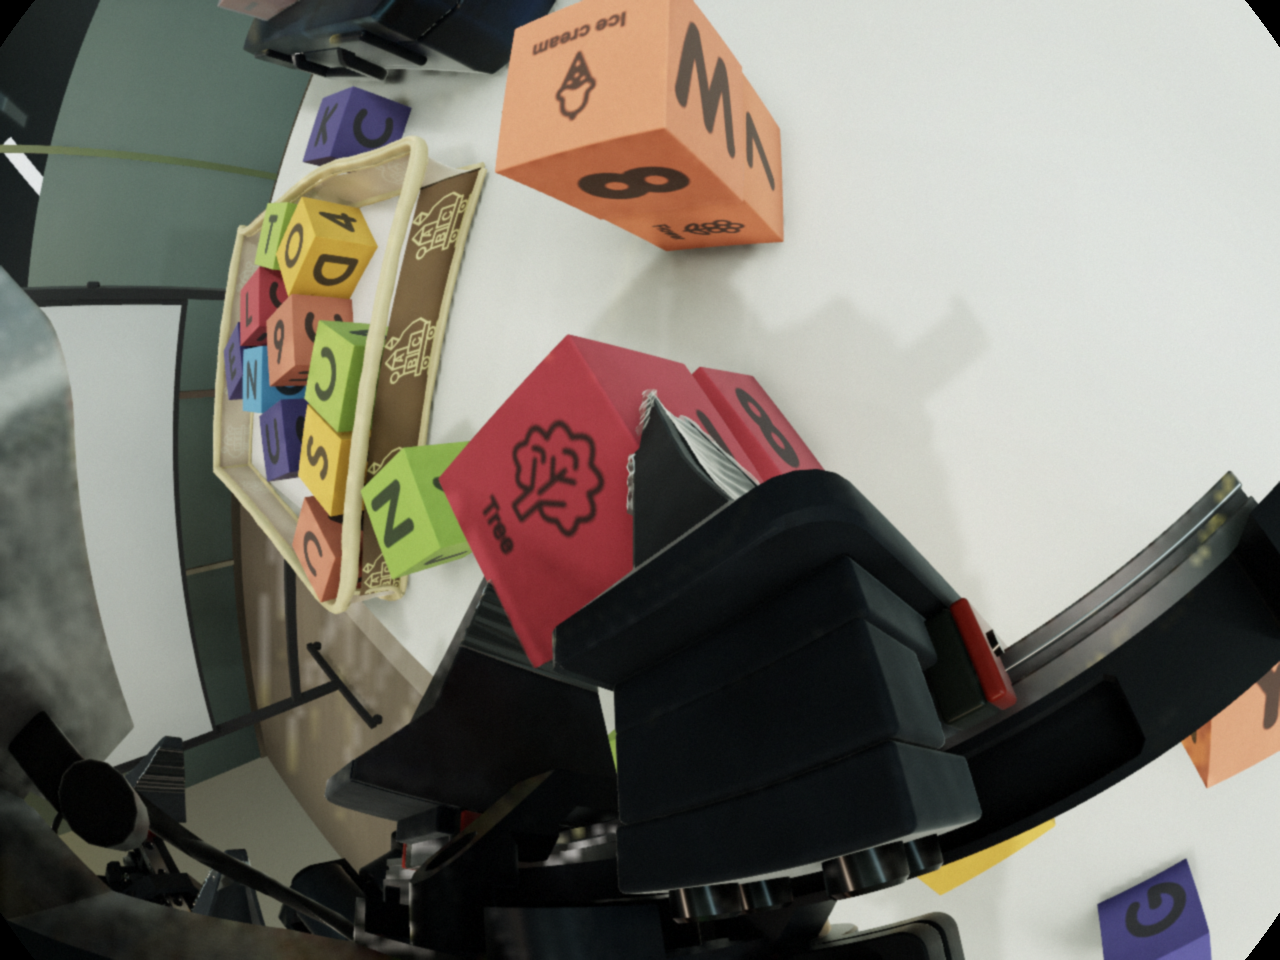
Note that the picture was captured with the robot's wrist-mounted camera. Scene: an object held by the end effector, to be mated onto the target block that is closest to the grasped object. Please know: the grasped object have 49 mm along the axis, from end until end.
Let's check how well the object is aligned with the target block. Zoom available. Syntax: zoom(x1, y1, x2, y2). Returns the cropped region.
zoom(500, 220, 950, 670)
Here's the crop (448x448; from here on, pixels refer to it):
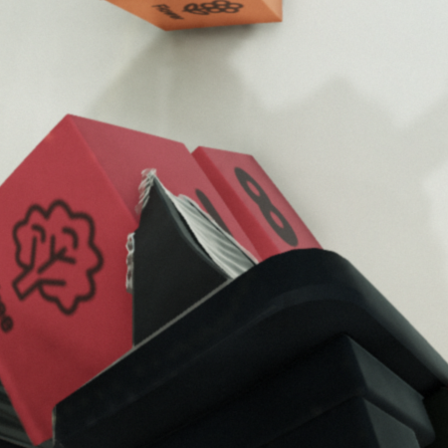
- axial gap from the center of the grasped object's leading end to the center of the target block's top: 14.4 mm
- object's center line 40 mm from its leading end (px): [74, 287]
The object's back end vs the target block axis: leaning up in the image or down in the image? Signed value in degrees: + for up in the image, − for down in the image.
+3
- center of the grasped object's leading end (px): [165, 270]
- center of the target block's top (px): [188, 263]
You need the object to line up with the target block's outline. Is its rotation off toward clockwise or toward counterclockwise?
It's off toward clockwise.
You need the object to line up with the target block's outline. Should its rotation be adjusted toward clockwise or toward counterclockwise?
It should be adjusted toward counterclockwise.
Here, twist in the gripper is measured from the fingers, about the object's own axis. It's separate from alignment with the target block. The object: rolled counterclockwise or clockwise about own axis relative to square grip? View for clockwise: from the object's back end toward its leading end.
clockwise
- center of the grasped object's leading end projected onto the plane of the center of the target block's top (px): [187, 263]
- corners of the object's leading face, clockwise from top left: [66, 246], [183, 142], [288, 299], [147, 387]
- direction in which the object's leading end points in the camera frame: [0.51, -0.07, 0.85]
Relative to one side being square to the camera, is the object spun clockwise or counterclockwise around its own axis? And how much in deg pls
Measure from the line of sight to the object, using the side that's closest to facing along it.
counterclockwise, 24 deg
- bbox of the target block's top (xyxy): [91, 143, 304, 373]
